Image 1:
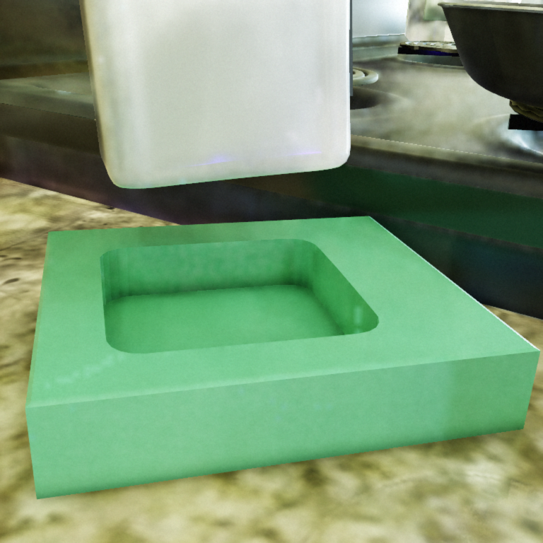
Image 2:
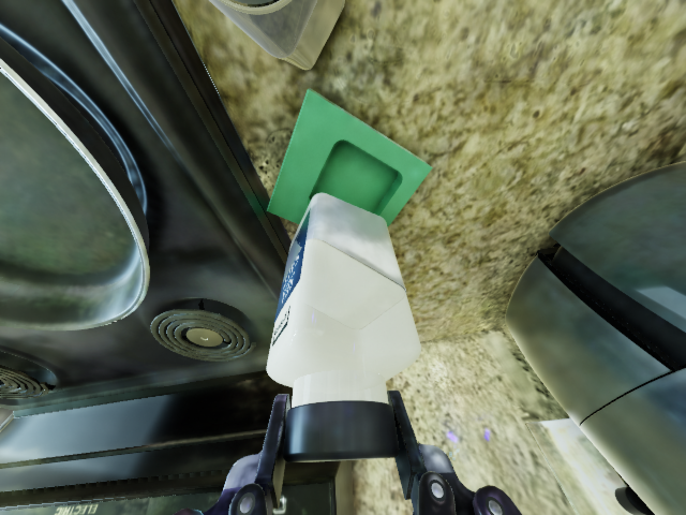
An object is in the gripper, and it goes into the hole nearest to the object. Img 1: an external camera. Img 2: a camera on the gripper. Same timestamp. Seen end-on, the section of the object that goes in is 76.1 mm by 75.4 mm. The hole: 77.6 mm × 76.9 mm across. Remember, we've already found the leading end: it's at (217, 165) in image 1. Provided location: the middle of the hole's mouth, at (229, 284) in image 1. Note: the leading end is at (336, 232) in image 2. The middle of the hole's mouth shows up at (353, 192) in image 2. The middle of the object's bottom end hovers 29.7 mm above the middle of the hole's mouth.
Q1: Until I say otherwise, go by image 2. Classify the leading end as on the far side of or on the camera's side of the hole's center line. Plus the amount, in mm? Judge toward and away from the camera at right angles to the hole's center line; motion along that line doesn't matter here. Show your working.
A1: Image 2: leading end at (336, 232), hole at (353, 192)
Image 1: leading end at (217, 165), hole at (229, 284)
Let g be the gap along the axis, d the offset away from image 2's camera, and s the offset to the right in image 2
s ≈ -21.0 mm
In image 2 it looks 34.6 mm out along the axis: 0.38 g + 0.92 d + 0.11 s = 34.6
In image 1 it looks 41.1 mm out along the axis: 0.91 g + 0.29 d - 0.29 s = 41.1
Solving: g = 29.6 mm, d = 27.9 mm
Answer: 27.9 mm to the far side

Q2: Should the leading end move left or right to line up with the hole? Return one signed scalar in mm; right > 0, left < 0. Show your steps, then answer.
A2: Leading end at (336, 232), hole at (353, 192)
Gap along the axis ≈ 29.7 mm
Pushed straight in, it lands at (336, 218)
Its miss has a component of 19.7 px left
Scale that way ≈ 0.94 px/mm
Offset = 19.7 / 0.94 = 21.0 mm
Answer: 21.0

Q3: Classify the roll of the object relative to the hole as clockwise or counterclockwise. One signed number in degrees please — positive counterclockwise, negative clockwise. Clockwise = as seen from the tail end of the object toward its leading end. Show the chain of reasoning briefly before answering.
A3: Across its leading end, its midline runs from (301, 219) to (367, 243)
Matched to the hole, that would run from (302, 219) to (367, 244)
So it's rolled about 1° counterclockwise
Answer: 1

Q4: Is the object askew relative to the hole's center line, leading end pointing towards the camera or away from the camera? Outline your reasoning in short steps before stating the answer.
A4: Leading end at (336, 232)
50 mm back along its center line: (337, 270)
If it were straight, that would be at (337, 265)
The difference has a component of 6.0 px away from the camera
At about 0.9 px/mm, that's 6.0 / 0.9 = 6.7 mm
Its tail end leans asin(6.7 / 50) = 8° that way, so its leading end points towards the camera
Answer: Towards
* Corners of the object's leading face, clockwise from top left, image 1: (104, 163), (286, 146), (357, 168), (115, 193)
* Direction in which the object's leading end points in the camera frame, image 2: [-0.04, -0.73, 0.69]
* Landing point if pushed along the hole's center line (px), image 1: (216, 246)

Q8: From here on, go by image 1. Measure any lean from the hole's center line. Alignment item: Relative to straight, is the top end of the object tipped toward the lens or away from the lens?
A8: The top end is tipped 6° away from the lens.
